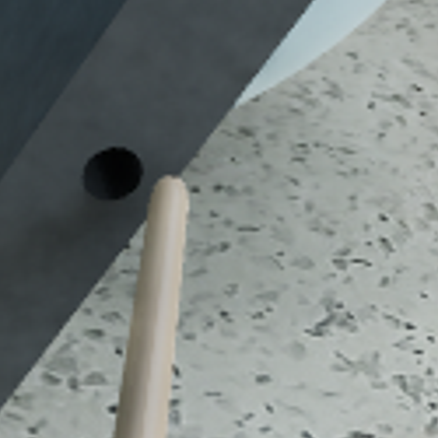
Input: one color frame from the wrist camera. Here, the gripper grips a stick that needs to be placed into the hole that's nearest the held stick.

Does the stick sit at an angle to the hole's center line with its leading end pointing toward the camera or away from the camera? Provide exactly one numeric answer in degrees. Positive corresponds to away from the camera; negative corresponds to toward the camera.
-12

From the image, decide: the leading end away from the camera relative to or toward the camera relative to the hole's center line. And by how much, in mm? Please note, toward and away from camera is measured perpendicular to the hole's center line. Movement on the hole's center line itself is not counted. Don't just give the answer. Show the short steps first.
Leading end at (171, 181), hole at (112, 174)
Gap along the axis ≈ 4.7 mm
Pushed straight in, it lands at (160, 153)
Its miss has a component of 4.1 px toward the camera
Scale that way ≈ 8.33 px/mm
Offset = 4.1 / 8.33 = 0.5 mm
Final answer: 0.5 mm toward

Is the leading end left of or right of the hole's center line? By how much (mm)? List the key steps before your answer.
Leading end at (171, 181), hole at (112, 174)
Gap along the axis ≈ 4.7 mm
Pushed straight in, it lands at (160, 153)
Its miss has a component of 52.4 px right
Scale that way ≈ 10.28 px/mm
Offset = 52.4 / 10.28 = 5.1 mm
Final answer: 5.1 mm right
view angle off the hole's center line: 36°
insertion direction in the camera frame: [-0.27, -0.64, 0.72]
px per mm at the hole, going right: 10.3
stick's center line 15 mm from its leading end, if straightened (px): (207, 279)
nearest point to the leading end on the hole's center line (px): (121, 202)
